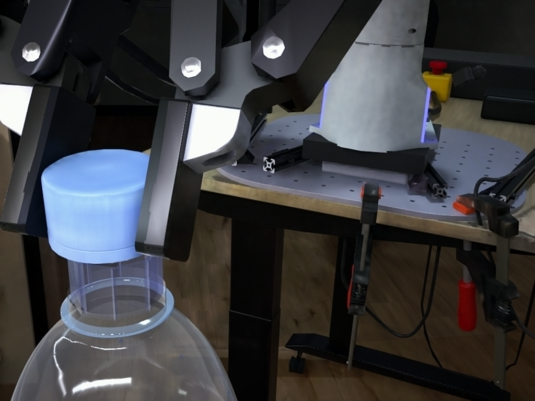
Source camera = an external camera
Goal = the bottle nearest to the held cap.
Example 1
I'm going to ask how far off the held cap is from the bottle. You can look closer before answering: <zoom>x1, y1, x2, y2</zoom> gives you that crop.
<zoom>0, 140, 200, 340</zoom>
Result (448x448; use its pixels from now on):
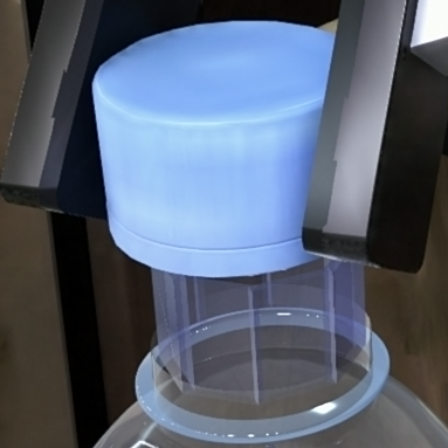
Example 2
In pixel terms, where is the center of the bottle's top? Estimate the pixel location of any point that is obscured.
(257, 243)
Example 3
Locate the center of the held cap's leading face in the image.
(245, 210)
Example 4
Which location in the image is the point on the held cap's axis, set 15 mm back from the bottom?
(234, 93)
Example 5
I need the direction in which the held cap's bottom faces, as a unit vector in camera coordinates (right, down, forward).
[-0.03, 0.90, 0.43]
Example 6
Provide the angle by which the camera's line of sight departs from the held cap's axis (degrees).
61.6 deg
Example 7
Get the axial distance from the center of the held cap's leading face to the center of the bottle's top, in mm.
5.2 mm
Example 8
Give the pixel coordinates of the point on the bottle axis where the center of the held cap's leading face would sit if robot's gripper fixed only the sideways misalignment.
(255, 203)
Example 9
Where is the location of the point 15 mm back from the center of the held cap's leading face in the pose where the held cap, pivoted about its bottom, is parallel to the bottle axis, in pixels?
(238, 89)
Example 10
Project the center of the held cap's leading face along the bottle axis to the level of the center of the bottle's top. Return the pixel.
(248, 250)
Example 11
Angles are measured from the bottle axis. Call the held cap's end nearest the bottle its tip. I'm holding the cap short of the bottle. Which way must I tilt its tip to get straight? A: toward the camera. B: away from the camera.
A
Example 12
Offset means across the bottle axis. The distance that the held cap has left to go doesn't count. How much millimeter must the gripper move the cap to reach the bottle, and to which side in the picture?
1.2 mm to the right
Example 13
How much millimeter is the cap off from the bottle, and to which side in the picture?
1.2 mm to the left
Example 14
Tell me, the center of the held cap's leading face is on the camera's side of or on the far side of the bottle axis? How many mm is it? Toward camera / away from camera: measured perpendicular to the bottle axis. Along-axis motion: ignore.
camera's side, 1.8 mm
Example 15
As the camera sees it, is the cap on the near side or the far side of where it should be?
the near side
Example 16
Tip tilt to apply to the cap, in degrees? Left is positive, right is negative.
+1.8°
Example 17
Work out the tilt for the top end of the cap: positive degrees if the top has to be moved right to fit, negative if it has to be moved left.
+1.8°
